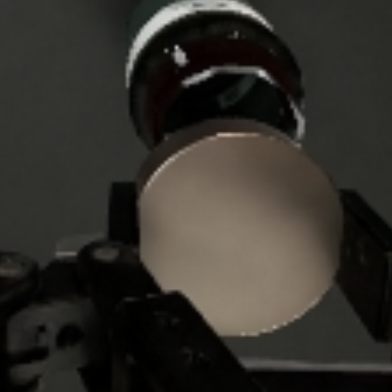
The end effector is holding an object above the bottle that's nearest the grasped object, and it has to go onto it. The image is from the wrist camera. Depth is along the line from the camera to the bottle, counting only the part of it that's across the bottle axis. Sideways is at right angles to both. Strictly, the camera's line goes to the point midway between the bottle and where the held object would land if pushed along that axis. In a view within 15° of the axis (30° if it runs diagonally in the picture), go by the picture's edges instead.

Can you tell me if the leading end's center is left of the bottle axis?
Yes
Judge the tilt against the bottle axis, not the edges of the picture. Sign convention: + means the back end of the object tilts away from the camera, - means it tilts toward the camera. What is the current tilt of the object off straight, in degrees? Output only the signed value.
-11
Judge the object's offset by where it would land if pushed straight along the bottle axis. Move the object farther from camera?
No
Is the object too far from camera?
Yes
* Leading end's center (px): [225, 211]
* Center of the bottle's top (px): [229, 135]
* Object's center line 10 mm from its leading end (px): [231, 225]
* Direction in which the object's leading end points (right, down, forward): [0.02, -0.18, 0.98]
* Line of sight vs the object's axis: 24 degrees
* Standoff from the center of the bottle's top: 30 mm
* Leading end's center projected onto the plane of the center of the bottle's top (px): [209, 160]
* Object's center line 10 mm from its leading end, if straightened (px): [231, 232]
